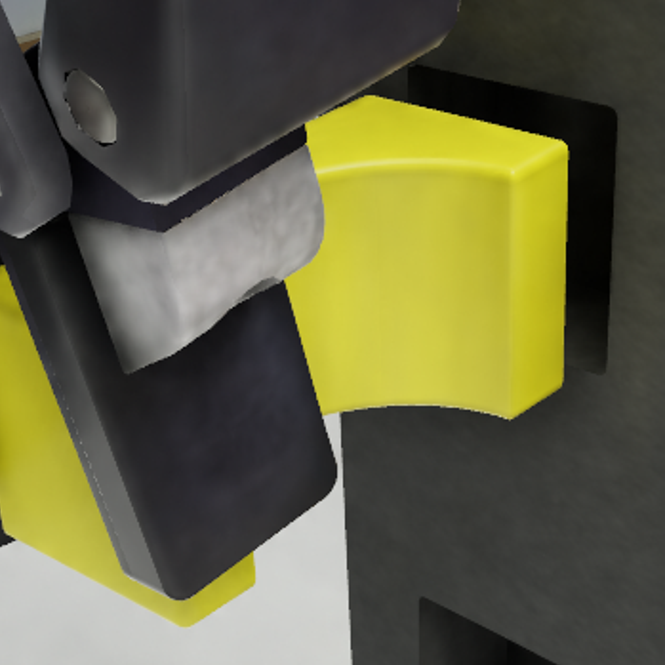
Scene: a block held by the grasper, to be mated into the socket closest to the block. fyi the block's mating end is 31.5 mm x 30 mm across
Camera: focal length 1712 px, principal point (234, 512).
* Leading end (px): (466, 240)
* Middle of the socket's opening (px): (503, 219)
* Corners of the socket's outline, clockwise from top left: (403, 57), (618, 109), (605, 385), (409, 311)
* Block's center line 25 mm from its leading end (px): (318, 322)
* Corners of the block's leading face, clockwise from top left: (366, 85), (574, 140), (567, 395), (376, 323)
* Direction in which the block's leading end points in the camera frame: [0.71, -0.44, 0.55]
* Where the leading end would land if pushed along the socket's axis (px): (504, 223)
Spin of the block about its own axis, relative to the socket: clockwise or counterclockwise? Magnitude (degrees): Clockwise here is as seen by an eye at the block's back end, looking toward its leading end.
1 degree clockwise
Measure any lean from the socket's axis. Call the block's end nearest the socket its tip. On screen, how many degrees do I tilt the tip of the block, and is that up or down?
4°, down
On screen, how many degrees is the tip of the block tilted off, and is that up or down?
4°, up
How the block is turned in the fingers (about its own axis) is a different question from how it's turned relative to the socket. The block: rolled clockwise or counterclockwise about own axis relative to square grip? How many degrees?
8 degrees clockwise
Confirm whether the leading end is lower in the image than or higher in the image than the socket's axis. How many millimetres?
0 mm
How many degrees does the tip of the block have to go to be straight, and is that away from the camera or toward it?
2°, toward the camera
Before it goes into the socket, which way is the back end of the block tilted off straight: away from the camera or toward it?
The back end is tilted 2° toward the camera.
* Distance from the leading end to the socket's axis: 0 mm
